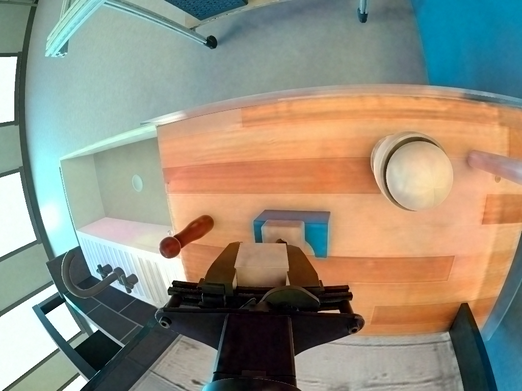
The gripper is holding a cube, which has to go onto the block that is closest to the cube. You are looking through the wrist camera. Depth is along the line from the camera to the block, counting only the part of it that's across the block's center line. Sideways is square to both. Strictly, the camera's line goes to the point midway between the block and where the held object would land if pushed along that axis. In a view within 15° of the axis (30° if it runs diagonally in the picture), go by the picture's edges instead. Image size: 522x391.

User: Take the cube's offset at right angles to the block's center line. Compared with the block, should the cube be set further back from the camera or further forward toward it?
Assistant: Further forward
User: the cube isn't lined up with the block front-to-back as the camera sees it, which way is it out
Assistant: back, away from the camera
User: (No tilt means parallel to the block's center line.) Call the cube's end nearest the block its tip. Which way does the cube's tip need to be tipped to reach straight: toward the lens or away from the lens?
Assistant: Toward the lens, by 9°.
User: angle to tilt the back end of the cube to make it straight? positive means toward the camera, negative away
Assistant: -9°
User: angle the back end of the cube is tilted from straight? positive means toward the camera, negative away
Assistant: +9°
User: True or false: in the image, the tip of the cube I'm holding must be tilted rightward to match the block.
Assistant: True
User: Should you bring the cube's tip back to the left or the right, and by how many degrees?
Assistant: The right, 16°
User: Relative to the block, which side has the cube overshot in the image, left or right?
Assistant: Left
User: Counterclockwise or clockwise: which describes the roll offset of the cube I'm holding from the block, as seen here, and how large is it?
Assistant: Clockwise, 6°.
